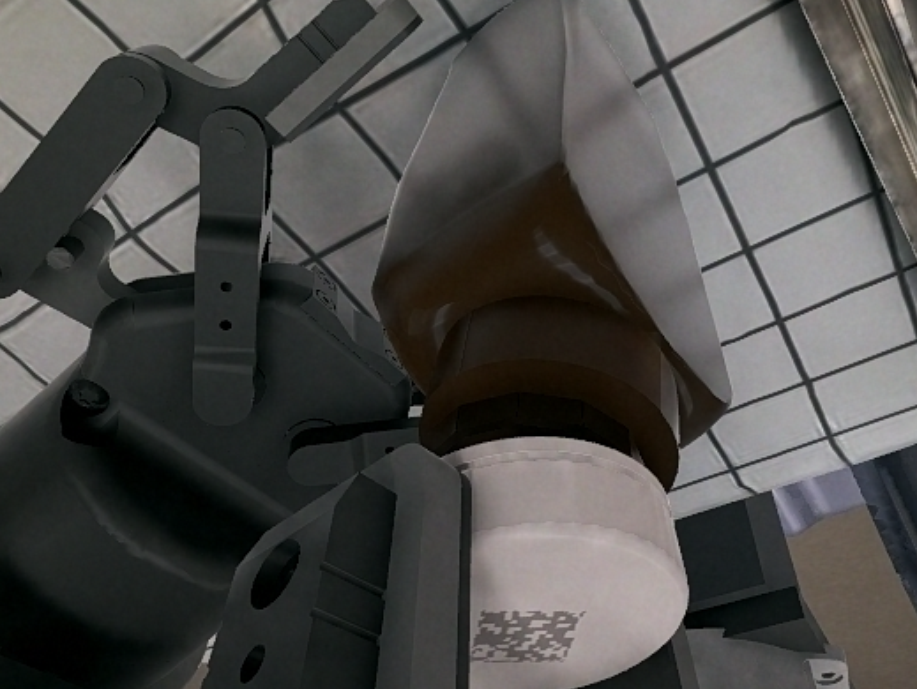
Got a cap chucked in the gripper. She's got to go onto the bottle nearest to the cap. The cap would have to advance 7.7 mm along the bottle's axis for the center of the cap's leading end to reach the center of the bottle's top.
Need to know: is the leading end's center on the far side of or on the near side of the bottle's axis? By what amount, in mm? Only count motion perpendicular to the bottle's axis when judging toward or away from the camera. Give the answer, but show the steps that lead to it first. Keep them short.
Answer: Leading end at (525, 534), bottle at (529, 498)
Gap along the axis ≈ 7.7 mm
Pushed straight on, it lands at (527, 487)
Its miss has a component of 10.3 px to the near side
Scale that way ≈ 4.44 px/mm
Offset = 10.3 / 4.44 = 2.3 mm
Answer: 2.3 mm to the near side
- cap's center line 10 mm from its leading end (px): (531, 605)
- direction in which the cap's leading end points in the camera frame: [-0.11, -0.63, 0.77]
